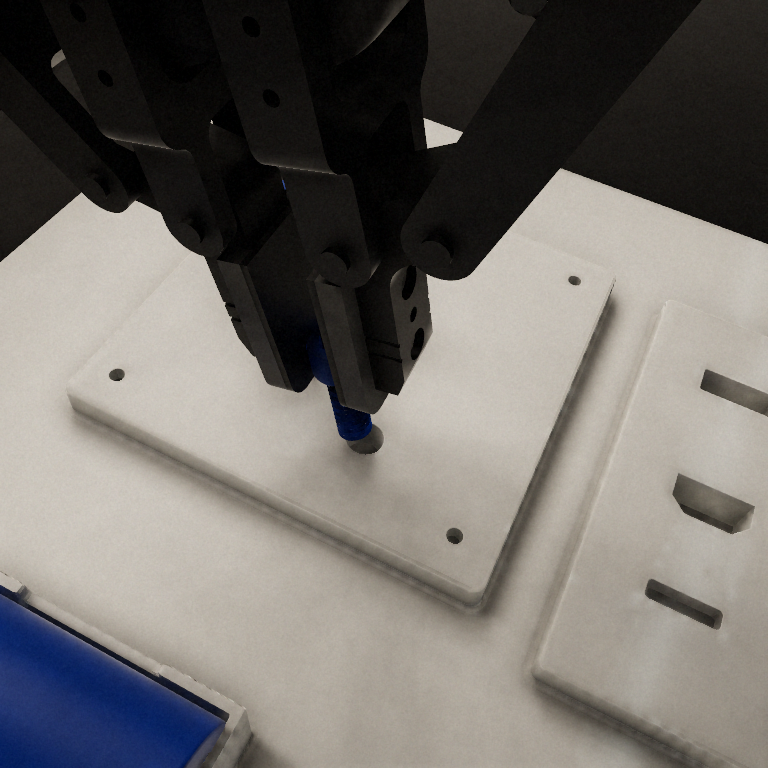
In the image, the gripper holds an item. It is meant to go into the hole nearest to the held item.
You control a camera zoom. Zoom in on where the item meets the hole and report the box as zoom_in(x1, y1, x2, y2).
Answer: zoom_in(310, 380, 420, 490)
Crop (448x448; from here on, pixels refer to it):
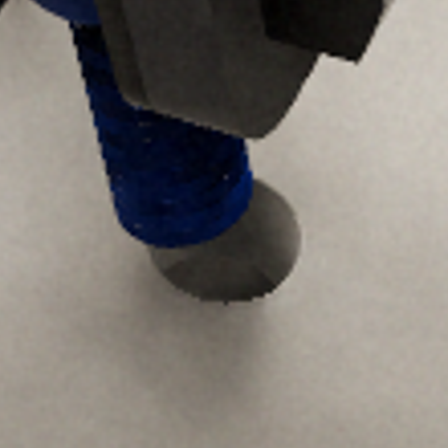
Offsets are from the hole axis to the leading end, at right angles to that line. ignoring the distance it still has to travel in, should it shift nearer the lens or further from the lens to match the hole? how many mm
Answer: further from the lens, 1 mm
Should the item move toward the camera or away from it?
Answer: away
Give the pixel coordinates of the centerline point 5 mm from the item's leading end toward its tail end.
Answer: (172, 139)
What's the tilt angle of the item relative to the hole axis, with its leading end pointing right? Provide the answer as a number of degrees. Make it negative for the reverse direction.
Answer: 13
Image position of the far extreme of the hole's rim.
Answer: (231, 172)
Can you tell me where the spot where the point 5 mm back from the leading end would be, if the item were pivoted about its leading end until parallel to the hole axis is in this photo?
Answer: (190, 149)
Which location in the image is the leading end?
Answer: (185, 198)
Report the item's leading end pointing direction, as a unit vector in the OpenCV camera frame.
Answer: [0.12, 0.70, 0.70]
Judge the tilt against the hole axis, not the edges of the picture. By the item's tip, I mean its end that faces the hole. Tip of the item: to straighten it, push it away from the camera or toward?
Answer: Away
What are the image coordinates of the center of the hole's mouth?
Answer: (224, 235)
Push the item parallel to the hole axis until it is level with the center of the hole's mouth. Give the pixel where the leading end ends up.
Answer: (180, 243)
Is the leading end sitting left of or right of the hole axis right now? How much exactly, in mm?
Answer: Left, 3 mm
